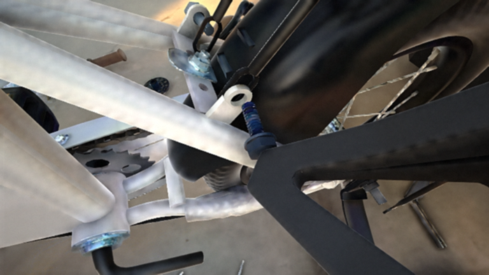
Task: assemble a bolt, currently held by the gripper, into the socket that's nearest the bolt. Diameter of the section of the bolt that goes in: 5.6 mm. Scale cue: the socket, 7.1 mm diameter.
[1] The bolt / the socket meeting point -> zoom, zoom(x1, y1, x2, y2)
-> zoom(180, 70, 280, 170)
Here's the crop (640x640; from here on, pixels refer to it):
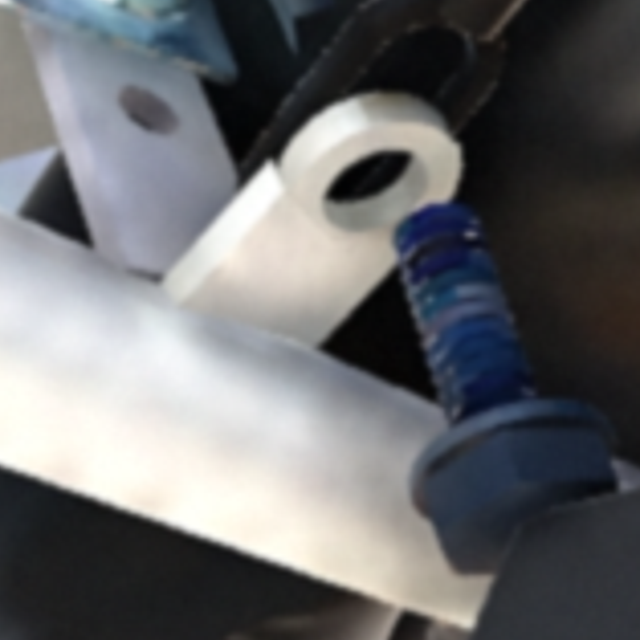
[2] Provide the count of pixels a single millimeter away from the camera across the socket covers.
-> 10.1
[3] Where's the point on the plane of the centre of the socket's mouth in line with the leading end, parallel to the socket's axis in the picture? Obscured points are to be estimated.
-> (406, 177)
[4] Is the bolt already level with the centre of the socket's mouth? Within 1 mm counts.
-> No
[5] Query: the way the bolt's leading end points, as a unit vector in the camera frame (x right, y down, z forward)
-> [-0.23, -0.83, 0.51]
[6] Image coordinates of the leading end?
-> (436, 233)
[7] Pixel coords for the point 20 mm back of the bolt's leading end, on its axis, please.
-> (523, 504)
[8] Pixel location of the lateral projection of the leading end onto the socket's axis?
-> (405, 249)
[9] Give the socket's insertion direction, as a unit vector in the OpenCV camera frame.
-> [-0.36, -0.79, 0.50]
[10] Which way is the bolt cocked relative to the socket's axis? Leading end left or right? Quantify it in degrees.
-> Right, 8 degrees
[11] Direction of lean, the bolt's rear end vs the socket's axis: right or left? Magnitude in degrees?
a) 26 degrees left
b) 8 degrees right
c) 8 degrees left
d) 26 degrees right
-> c
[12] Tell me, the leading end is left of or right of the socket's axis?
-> Right
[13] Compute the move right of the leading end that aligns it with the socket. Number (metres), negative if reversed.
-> -0.002
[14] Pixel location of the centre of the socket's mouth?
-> (376, 192)
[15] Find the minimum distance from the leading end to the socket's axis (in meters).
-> 0.002 m
